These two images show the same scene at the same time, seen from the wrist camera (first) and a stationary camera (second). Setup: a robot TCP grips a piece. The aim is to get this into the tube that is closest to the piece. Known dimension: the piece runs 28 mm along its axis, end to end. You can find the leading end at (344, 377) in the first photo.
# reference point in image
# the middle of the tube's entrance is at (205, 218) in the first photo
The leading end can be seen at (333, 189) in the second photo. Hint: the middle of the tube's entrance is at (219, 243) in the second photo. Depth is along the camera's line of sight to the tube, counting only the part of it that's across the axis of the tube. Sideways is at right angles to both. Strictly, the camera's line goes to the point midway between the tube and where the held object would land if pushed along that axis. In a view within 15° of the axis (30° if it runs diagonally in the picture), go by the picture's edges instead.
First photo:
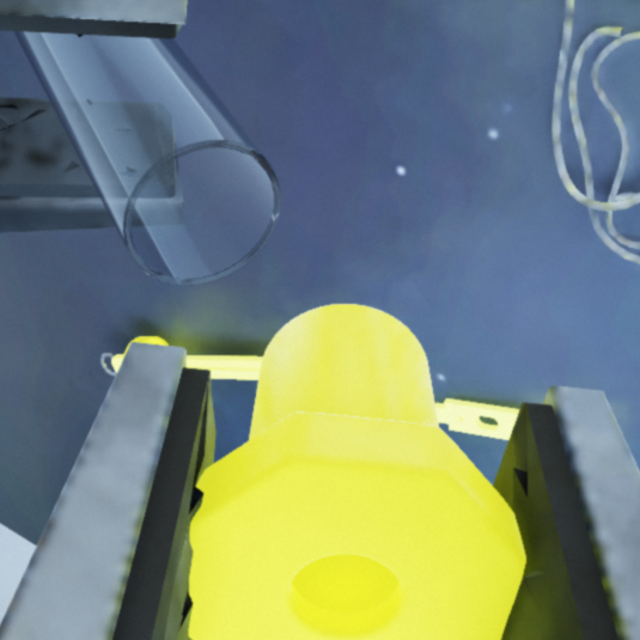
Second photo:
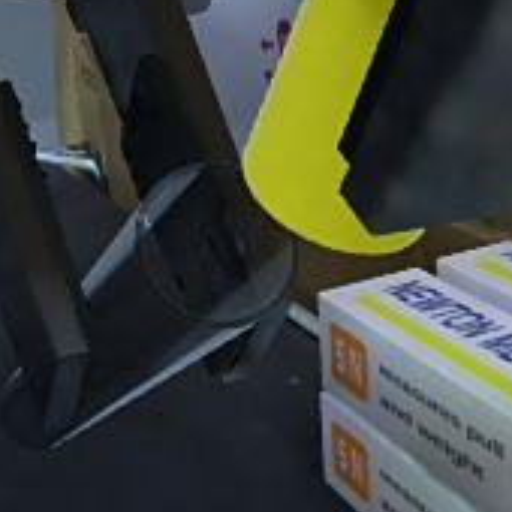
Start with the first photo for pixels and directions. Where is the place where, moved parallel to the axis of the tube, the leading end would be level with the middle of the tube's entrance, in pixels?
(233, 214)
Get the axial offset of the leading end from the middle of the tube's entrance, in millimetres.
28.3 mm
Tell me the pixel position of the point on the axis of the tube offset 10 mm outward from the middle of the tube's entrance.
(239, 271)
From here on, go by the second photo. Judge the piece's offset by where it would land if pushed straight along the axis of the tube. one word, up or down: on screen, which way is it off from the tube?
down
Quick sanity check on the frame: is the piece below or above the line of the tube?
Below
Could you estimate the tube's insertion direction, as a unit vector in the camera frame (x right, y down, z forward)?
[-0.18, 0.25, 0.95]
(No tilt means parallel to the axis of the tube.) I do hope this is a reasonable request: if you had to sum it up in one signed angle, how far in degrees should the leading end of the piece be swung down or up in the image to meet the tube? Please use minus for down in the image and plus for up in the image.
+30°
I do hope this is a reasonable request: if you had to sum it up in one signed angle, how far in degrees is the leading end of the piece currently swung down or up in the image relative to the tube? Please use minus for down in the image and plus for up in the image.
-30°
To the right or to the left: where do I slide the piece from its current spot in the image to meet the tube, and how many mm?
To the left, 1.0 mm
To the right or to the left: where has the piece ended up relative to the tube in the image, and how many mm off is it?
To the right, 1.0 mm
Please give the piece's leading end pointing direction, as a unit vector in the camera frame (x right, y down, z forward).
[-0.21, 0.69, 0.69]
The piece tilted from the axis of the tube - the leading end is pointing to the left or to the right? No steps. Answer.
left
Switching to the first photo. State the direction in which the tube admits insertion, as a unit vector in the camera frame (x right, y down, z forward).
[-0.42, -0.69, 0.59]
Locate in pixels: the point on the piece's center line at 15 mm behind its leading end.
(344, 475)
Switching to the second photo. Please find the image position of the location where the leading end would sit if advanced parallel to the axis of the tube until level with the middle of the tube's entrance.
(229, 272)
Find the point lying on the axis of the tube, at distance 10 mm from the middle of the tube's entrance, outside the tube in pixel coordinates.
(249, 216)
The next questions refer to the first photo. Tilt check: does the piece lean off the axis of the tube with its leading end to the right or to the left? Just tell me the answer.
right
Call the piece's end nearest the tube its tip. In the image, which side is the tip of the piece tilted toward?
Right
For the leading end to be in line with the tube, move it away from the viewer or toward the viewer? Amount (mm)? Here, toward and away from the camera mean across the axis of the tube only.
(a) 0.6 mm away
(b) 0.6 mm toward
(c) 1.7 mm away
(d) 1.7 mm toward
d
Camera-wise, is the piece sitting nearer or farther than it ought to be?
farther
